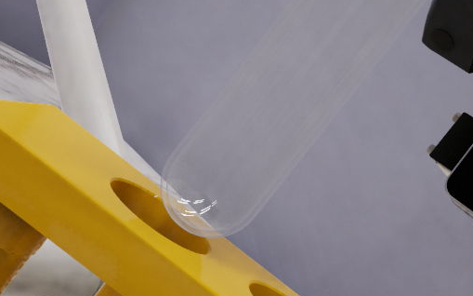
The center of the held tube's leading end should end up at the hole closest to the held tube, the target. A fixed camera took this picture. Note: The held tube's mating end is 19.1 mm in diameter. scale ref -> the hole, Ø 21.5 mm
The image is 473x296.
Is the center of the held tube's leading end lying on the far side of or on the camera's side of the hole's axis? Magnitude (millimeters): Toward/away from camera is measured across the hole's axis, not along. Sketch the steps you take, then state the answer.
Bottom at (181, 226), hole at (161, 215)
Gap along the axis ≈ 0.4 mm
Pushed straight in, it lands at (180, 227)
Its miss has a component of 1.5 px away from the camera
Scale that way ≈ 1.28 px/mm
Offset = 1.5 / 1.28 = 1.2 mm
So: Far side, 1.2 mm
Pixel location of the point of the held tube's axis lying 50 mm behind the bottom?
(347, 14)
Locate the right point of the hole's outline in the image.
(209, 251)
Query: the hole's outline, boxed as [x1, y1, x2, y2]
[112, 179, 208, 253]
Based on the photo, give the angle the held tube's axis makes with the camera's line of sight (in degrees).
77°
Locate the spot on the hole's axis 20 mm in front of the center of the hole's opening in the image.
(227, 131)
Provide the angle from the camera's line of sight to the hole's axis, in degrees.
76°
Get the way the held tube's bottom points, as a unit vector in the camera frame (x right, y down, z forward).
[-0.62, 0.78, 0.07]
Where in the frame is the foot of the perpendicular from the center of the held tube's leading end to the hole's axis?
(163, 214)
